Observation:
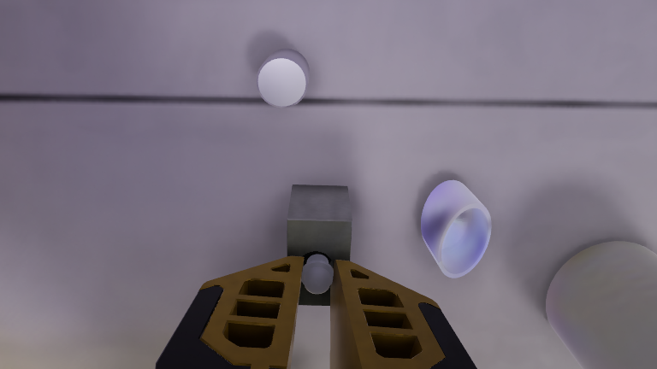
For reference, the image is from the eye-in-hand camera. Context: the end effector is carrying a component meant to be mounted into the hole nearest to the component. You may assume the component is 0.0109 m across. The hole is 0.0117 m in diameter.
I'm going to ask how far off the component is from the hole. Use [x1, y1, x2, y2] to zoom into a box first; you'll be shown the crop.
[270, 220, 370, 320]
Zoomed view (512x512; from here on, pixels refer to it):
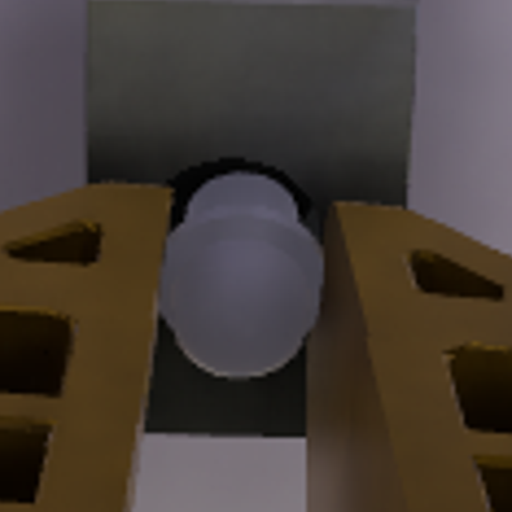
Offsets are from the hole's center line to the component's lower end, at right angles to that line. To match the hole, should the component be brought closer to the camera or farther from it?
Farther
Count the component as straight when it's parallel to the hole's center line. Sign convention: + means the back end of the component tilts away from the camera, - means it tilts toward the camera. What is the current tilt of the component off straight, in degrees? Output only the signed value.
+6
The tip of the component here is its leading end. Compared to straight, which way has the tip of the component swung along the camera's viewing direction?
Toward the camera
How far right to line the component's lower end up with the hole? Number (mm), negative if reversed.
-0.7
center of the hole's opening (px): [231, 237]
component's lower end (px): [242, 219]
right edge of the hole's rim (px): [320, 238]
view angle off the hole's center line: 30°
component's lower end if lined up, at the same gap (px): [231, 242]
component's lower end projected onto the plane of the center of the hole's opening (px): [242, 215]
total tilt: 6°
